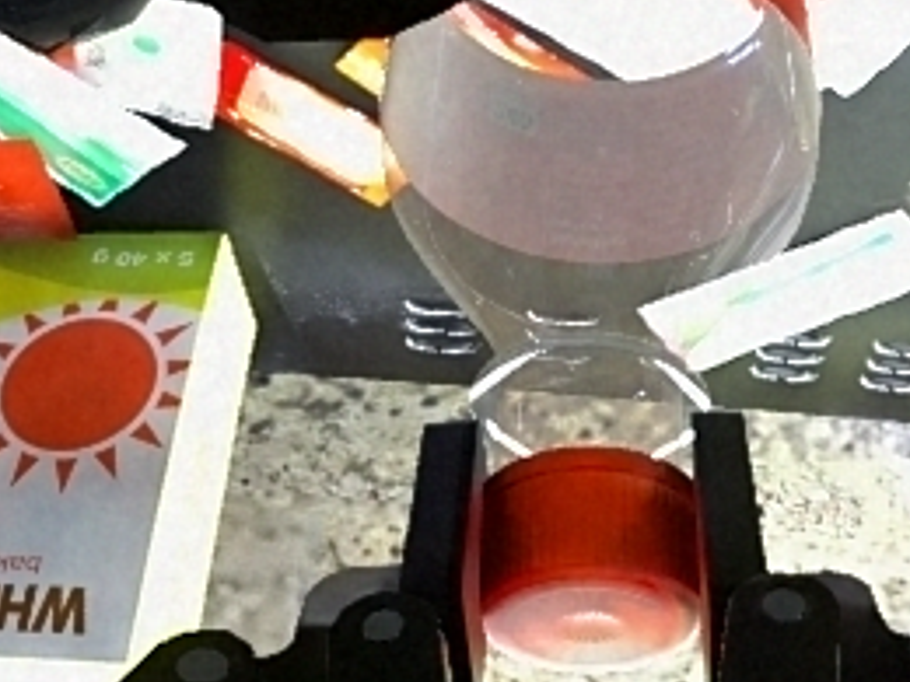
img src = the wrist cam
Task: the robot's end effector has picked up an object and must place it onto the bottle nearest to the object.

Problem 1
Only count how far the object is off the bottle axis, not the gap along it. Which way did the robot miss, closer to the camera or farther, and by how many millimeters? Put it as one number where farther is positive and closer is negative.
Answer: -3.0 mm
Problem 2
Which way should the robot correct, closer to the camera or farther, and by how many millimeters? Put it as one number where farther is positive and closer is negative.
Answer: +3.0 mm
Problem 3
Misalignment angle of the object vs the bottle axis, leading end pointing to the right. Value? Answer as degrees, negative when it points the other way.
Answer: -1.2
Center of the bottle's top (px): [590, 416]
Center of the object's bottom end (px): [589, 509]
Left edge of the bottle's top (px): [469, 413]
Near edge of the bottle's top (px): [592, 339]
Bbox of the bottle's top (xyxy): [469, 340, 710, 482]
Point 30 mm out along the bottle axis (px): [584, 609]
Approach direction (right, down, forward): [0.03, -0.85, 0.53]
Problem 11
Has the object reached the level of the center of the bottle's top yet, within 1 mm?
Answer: No
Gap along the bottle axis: 17.1 mm
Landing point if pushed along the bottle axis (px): [592, 402]
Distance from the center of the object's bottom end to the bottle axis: 3.0 mm
